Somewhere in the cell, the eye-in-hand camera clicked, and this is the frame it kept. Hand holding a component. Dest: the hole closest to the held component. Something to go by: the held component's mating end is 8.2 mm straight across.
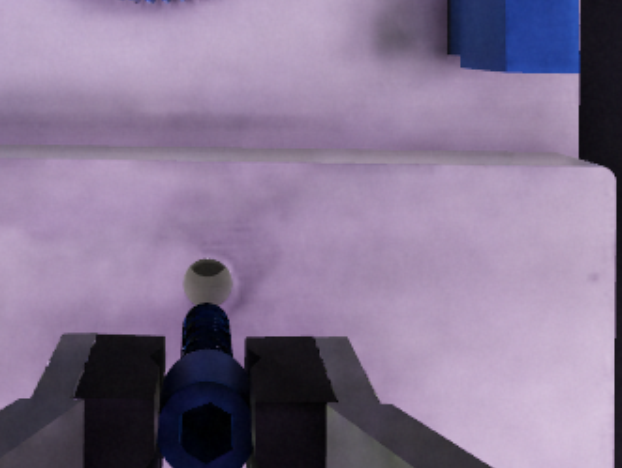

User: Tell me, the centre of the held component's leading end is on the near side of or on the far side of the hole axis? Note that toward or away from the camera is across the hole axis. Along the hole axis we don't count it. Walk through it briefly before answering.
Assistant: Leading end at [206, 324], hole at [207, 283]
Gap along the axis ≈ 6.5 mm
Pushed straight in, it lands at [206, 306]
Its miss has a component of 23.6 px to the far side
Scale that way ≈ 5.37 px/mm
Offset = 23.6 / 5.37 = 4.4 mm
=> Far side
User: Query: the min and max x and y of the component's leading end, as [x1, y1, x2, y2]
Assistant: [182, 300, 229, 348]
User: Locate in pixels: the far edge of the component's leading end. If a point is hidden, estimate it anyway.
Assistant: [206, 348]
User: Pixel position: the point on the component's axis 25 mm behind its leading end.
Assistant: [205, 420]
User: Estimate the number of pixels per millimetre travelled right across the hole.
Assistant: 5.4
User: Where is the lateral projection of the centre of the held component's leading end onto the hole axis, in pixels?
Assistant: [207, 299]
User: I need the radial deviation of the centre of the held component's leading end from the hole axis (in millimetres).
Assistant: 4.4 mm
